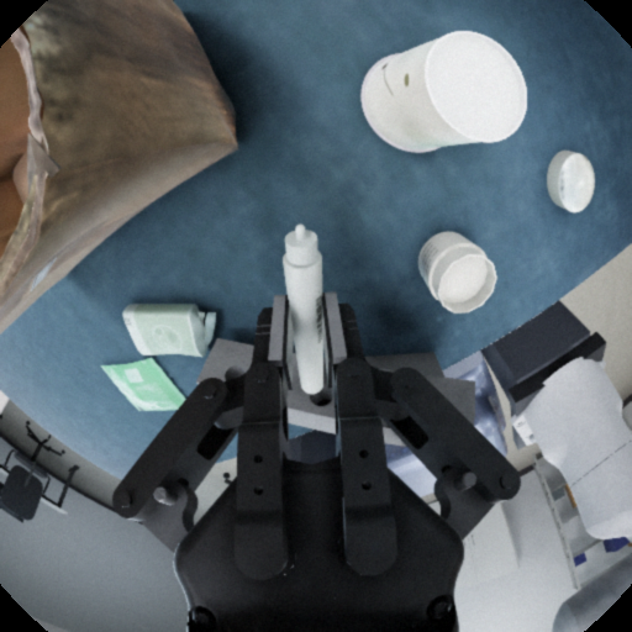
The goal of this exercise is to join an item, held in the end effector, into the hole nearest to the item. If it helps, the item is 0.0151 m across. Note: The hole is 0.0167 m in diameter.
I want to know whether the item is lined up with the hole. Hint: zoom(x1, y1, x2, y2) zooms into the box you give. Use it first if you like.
zoom(240, 310, 370, 440)
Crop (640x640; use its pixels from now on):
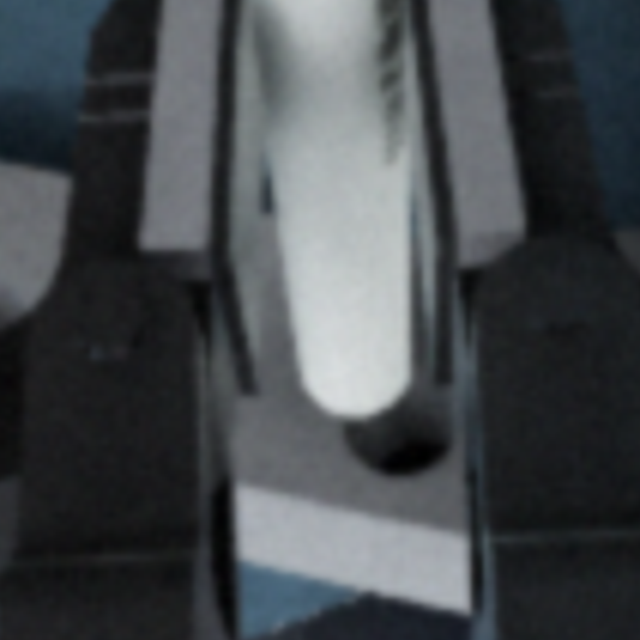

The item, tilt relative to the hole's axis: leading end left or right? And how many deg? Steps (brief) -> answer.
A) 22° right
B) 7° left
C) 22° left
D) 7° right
Leading end at (355, 368)
50 mm back along its center line: (339, 157)
If it were straight, that would be at (291, 181)
The difference has a component of 53.3 px right
At about 9.33 px/mm, that's 53.3 / 9.33 = 5.7 mm
Its back end leans asin(5.7 / 50) = 7° that way, so its leading end points left
Answer: B

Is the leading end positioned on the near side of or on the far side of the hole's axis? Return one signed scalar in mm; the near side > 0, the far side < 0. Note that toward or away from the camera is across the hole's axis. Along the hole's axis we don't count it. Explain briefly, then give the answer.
Leading end at (355, 368), hole at (400, 420)
Gap along the axis ≈ 9.7 mm
Pushed straight in, it lands at (365, 394)
Its miss has a component of 35.4 px to the far side
Scale that way ≈ 6.46 px/mm
Offset = 35.4 / 6.46 = 5.5 mm
Answer: -5.5

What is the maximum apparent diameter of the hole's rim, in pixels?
118

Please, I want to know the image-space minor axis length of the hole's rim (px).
109

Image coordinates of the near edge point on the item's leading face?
(371, 416)

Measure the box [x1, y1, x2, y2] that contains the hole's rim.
[342, 366, 459, 476]

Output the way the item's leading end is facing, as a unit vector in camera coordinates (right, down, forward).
[0.03, 0.65, 0.76]
